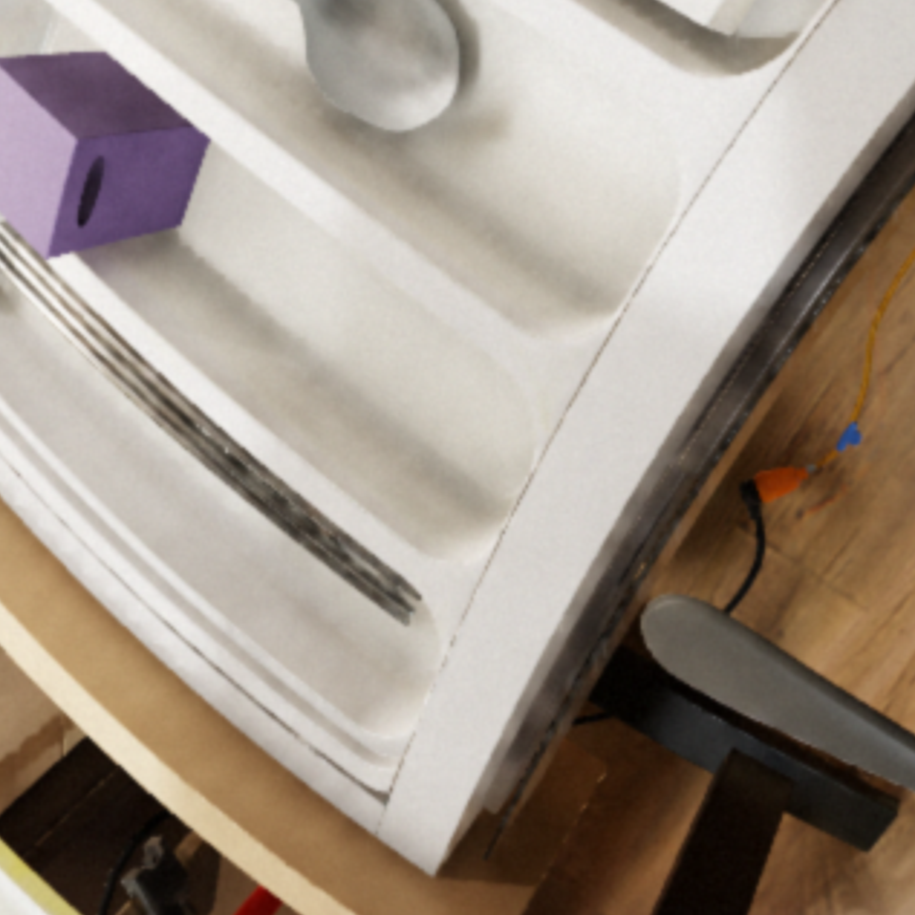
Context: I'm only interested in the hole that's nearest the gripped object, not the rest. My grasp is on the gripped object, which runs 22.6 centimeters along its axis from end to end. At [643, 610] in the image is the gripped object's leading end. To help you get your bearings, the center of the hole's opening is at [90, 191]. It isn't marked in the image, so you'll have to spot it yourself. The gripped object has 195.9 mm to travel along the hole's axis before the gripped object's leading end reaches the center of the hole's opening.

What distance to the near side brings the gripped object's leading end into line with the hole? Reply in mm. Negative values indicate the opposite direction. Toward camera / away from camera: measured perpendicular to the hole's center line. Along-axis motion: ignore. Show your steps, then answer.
Leading end at [643, 610], hole at [90, 191]
Gap along the axis ≈ 195.9 mm
Pushed straight in, it lands at [74, 161]
Its miss has a component of 31.2 px to the near side
Scale that way ≈ 2.32 px/mm
Offset = 31.2 / 2.32 = 13.4 mm
Final answer: -13.4
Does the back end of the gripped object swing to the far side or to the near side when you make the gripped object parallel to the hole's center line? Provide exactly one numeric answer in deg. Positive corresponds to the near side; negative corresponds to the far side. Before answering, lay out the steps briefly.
If it were straight, the gripped object would be seen about 87° from end-on
It's seen about 79° from end-on
Its back end leans 87 - 79 = 8° to the near side, so its leading end points to the far side
Final answer: -8
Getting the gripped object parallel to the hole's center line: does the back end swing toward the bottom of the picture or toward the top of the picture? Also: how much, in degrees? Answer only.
3 deg down
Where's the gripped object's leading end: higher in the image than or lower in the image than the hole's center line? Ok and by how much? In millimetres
3.0 mm higher
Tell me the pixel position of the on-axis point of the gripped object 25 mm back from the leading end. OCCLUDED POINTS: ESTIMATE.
[745, 671]
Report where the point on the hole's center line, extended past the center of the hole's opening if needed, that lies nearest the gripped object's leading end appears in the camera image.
[639, 624]
